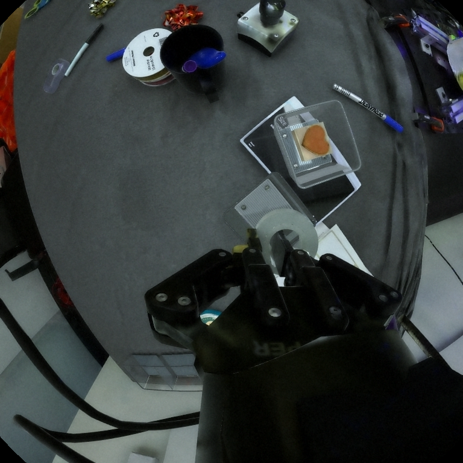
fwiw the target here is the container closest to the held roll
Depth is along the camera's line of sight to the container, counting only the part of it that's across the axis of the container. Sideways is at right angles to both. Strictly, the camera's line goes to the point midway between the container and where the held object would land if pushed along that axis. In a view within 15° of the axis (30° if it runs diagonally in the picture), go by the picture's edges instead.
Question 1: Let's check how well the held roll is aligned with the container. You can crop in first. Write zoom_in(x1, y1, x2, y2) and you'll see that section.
zoom_in(190, 90, 380, 280)
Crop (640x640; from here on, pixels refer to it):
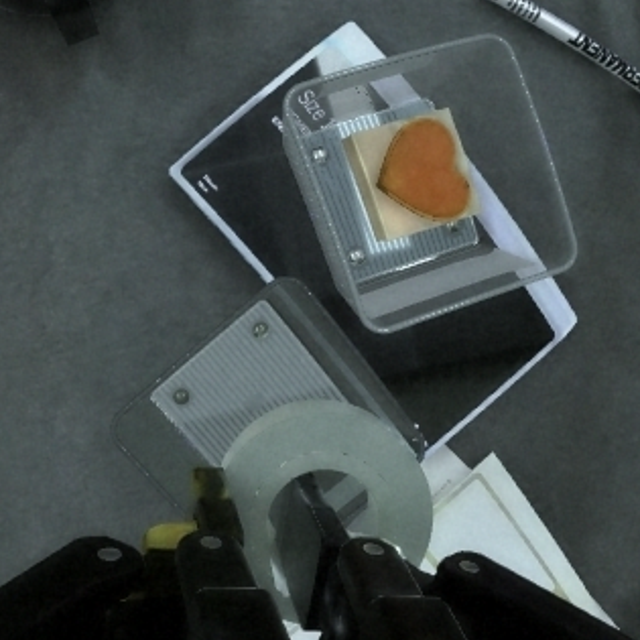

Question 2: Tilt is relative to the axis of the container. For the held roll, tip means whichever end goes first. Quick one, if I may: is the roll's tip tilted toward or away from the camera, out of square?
Away

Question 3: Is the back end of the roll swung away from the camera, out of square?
No

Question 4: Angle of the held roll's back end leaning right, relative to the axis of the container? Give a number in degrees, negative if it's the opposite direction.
-4

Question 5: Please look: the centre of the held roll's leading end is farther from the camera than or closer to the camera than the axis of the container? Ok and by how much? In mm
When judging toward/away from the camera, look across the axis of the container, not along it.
12 mm closer

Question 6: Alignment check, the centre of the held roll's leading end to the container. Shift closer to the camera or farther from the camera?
farther
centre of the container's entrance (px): (273, 440)
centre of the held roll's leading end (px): (317, 501)
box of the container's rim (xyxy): [106, 273, 428, 590]
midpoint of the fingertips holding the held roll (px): (249, 507)
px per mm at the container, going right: 2.5
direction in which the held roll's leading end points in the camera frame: [0.15, -0.27, 0.95]

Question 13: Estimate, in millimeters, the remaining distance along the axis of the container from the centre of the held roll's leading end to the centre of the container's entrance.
Unclear at this size: about 101 to 131 mm. A closer look would help.
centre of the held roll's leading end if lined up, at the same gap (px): (323, 543)
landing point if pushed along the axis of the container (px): (267, 411)
